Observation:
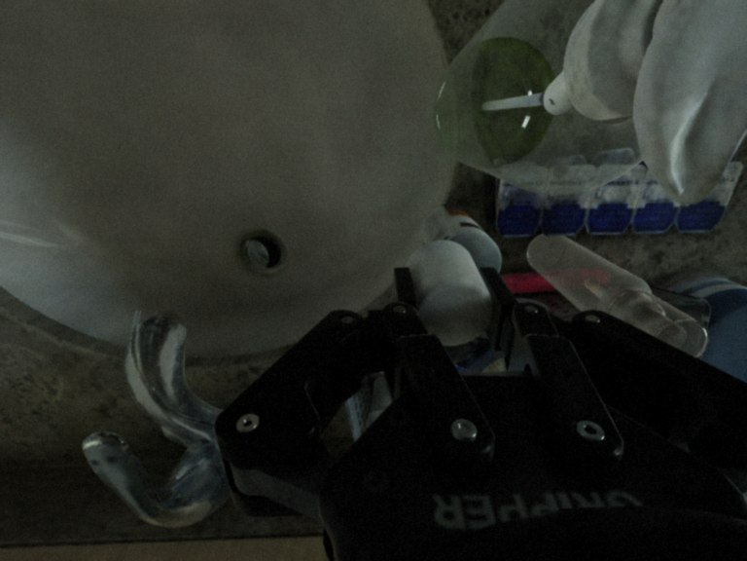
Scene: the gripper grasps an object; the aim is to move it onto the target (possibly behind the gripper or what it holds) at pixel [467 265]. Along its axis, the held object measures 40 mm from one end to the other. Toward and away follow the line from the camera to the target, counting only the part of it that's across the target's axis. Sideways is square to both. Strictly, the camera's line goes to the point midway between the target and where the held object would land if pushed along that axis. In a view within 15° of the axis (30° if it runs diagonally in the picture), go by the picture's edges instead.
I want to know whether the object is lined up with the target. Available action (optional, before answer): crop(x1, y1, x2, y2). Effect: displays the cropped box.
crop(340, 180, 540, 380)
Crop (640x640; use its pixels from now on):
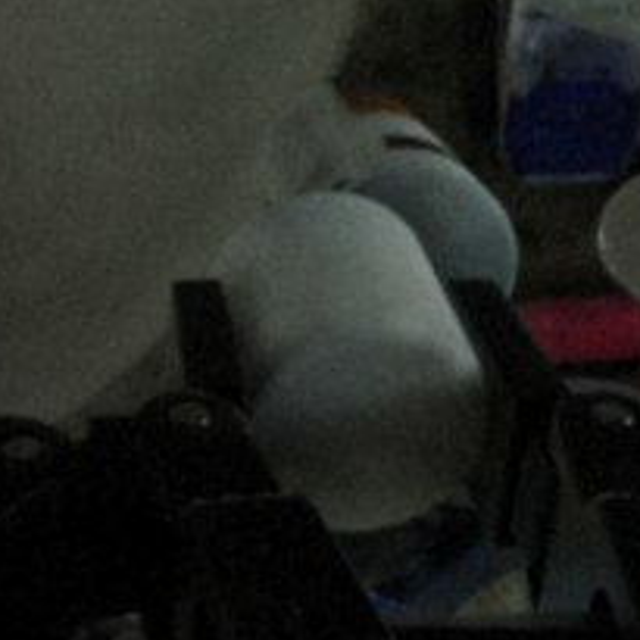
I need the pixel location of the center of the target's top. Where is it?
x=407, y=273
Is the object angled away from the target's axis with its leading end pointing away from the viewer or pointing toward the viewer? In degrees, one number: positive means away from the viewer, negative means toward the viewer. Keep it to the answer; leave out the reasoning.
-6.2
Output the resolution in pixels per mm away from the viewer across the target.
5.8
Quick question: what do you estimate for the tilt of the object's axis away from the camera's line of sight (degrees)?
28.4
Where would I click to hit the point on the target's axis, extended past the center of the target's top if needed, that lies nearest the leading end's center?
x=413, y=282
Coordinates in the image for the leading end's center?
x=316, y=291
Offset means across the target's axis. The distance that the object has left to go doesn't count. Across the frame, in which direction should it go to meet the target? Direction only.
right
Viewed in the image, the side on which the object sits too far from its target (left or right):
Left
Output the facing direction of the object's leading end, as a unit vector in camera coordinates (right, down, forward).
[0.02, -0.48, 0.88]
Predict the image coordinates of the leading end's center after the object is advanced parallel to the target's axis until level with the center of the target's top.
x=312, y=282
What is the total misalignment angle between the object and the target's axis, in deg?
6.4
